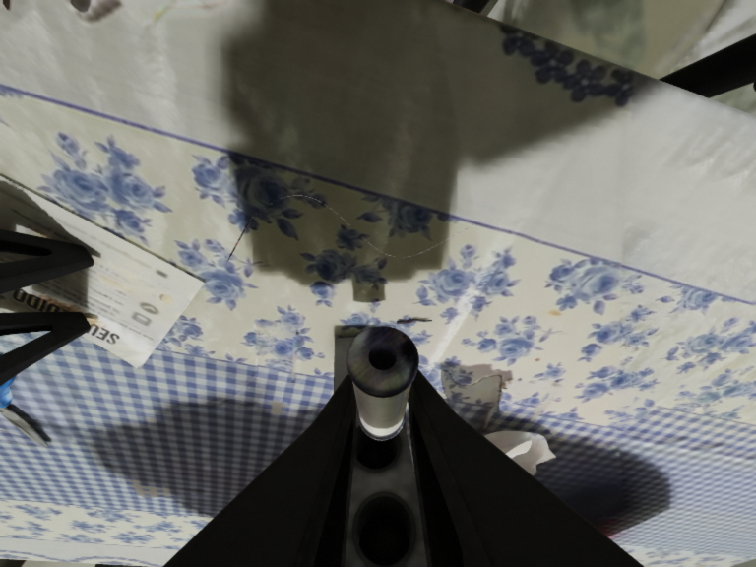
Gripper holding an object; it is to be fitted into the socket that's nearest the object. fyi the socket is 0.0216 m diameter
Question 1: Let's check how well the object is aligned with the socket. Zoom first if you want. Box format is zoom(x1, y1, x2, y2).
zoom(260, 230, 570, 540)
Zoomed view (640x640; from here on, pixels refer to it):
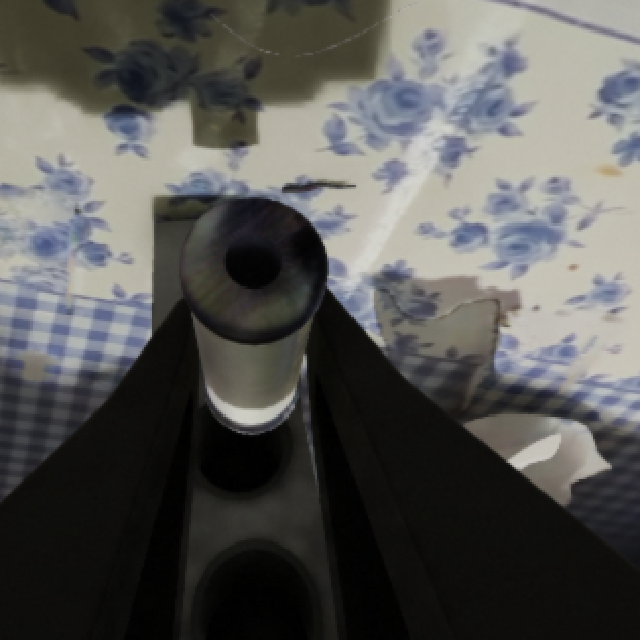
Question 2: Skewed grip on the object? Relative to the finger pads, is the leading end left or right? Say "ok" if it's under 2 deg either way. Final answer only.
ok
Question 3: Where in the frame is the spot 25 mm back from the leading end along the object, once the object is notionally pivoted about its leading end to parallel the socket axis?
[250, 304]
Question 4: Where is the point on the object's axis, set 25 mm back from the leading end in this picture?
[251, 342]
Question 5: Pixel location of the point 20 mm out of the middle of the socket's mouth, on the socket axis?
[237, 393]
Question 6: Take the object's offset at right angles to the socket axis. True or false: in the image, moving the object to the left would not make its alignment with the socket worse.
True
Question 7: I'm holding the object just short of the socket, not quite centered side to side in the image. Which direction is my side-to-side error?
Rightward.
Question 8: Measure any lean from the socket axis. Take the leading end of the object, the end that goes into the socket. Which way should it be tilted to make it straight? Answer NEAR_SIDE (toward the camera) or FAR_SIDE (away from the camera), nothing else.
NEAR_SIDE
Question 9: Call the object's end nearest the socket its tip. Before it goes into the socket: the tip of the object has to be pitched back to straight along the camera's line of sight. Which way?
Toward the lens
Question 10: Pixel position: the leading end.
[251, 380]
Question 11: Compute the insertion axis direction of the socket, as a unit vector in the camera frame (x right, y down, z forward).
[0.01, 0.83, 0.56]
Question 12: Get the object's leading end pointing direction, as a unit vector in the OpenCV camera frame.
[0.00, 0.63, 0.78]
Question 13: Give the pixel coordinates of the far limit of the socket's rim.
[238, 397]
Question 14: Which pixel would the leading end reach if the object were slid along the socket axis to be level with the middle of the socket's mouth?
[251, 439]
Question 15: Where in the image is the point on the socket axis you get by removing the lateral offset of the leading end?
[237, 383]
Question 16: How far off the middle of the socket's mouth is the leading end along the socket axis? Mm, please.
24 mm
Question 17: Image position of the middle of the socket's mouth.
[238, 442]
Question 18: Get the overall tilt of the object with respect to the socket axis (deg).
17
